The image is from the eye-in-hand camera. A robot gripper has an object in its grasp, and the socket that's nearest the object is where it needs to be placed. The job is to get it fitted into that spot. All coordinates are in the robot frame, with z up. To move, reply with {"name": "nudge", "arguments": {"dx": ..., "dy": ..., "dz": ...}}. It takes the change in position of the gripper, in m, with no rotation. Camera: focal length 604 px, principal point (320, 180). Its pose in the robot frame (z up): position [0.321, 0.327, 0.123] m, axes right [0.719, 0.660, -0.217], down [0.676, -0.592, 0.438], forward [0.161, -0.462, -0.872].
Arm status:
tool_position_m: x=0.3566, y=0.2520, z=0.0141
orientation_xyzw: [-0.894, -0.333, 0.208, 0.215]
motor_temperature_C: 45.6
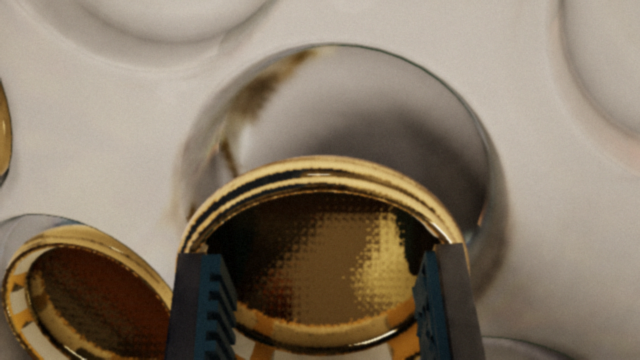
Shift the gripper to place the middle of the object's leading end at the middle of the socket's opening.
{"name": "nudge", "arguments": {"dx": -0.0050, "dy": 0.0068, "dz": -0.0123}}
